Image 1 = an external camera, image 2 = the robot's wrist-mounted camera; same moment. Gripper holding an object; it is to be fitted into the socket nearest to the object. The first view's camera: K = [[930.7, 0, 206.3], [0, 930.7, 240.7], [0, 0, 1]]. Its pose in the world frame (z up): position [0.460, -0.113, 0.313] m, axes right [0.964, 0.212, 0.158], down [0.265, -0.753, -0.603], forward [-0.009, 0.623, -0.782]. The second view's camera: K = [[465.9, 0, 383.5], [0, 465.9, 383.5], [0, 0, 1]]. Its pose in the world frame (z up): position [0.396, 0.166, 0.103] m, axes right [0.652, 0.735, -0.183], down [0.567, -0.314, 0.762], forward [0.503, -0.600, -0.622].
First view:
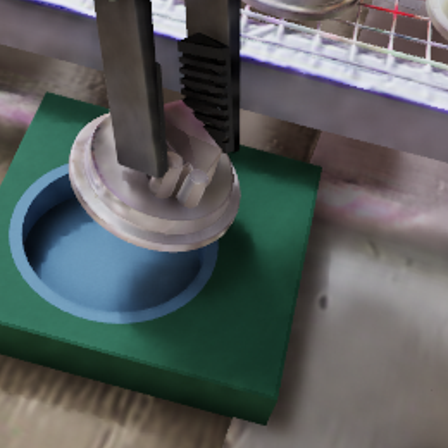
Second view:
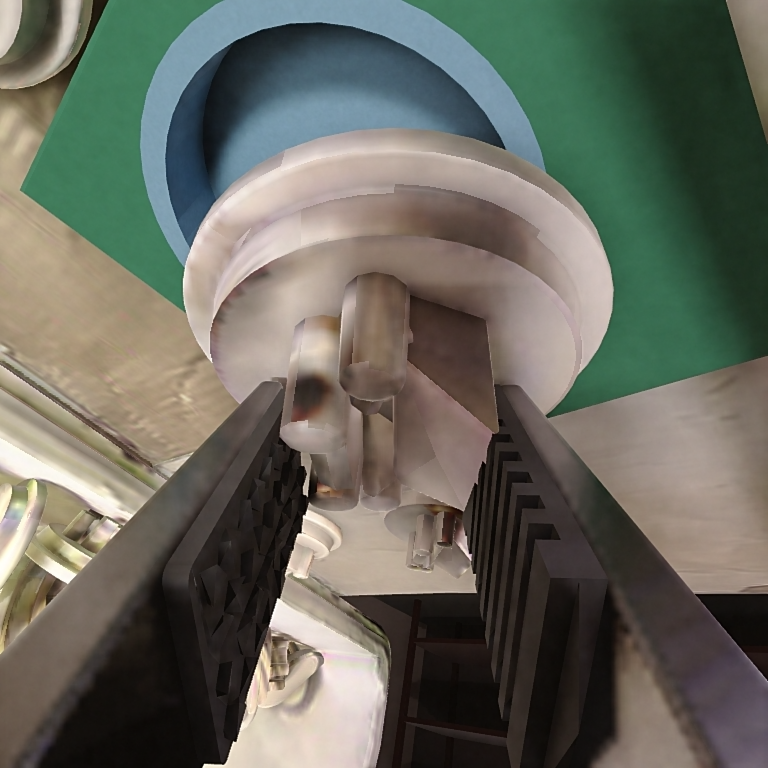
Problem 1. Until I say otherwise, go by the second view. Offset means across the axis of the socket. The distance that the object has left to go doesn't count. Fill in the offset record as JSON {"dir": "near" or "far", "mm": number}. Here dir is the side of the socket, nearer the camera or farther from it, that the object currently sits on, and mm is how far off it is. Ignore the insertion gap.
{"dir": "near", "mm": 4.7}
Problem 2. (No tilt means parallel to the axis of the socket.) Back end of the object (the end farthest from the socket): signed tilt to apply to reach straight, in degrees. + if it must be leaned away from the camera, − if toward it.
-3°
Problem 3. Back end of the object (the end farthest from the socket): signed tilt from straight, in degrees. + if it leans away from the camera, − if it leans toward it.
3°
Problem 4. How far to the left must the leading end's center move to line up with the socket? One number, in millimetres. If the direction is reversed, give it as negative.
14.9
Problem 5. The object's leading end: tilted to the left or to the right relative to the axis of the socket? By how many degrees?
Left, 9 degrees
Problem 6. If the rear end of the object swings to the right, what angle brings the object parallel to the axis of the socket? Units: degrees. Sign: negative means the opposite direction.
-9
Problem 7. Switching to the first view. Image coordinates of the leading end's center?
(154, 181)
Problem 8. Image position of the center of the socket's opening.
(115, 234)
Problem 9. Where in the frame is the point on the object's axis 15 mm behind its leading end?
(165, 156)
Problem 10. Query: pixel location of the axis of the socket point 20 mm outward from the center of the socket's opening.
(119, 202)
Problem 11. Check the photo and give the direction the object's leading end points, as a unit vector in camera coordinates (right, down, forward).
[-0.32, 0.59, 0.74]
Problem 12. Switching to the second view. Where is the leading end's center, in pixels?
(395, 323)
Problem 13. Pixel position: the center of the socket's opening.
(339, 238)
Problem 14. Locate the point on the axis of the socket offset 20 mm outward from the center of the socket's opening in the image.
(313, 301)
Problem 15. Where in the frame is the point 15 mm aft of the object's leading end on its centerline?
(392, 397)
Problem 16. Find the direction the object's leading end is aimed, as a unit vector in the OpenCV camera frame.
[0.04, -0.83, 0.56]
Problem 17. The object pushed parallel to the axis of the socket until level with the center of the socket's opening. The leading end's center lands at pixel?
(414, 245)
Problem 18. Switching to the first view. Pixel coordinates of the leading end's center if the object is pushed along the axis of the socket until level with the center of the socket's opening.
(147, 219)
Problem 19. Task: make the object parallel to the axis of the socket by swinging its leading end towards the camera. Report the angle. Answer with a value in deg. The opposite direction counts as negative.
-1
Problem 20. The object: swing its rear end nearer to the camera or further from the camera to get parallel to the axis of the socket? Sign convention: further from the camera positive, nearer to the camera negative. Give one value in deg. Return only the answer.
-1
